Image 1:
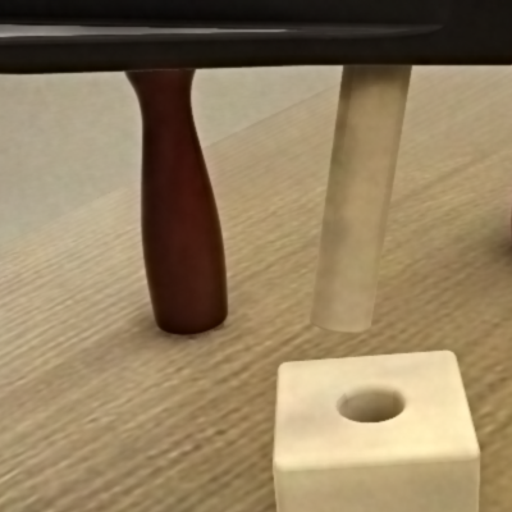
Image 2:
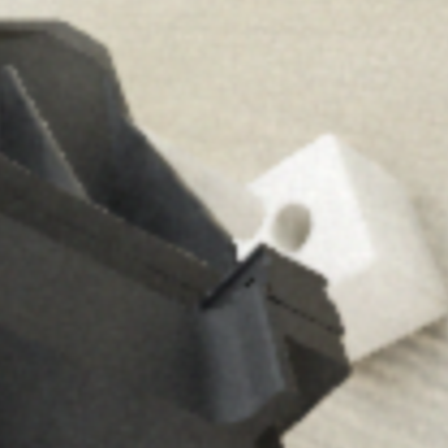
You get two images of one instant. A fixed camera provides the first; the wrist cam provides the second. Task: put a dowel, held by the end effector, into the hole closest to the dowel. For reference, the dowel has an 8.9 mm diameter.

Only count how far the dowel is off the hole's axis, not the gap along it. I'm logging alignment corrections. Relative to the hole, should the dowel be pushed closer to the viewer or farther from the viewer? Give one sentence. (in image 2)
It should be pushed farther from the viewer.
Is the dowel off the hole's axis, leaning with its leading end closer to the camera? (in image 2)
yes
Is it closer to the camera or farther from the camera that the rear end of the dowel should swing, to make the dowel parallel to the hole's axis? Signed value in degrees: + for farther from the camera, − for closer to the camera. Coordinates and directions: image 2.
-14
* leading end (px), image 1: (339, 324)
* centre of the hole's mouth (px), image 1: (370, 401)
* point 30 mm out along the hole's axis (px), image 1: (364, 214)
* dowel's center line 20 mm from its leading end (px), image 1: (360, 185)
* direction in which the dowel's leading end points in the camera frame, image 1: [-0.07, 0.89, 0.46]
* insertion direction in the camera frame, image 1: [0.14, 0.81, 0.57]
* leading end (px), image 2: (251, 220)
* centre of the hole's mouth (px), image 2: (289, 226)
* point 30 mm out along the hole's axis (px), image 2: (191, 166)
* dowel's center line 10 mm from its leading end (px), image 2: (210, 195)
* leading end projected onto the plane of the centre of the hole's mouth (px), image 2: (294, 245)
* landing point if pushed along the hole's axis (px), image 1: (343, 403)
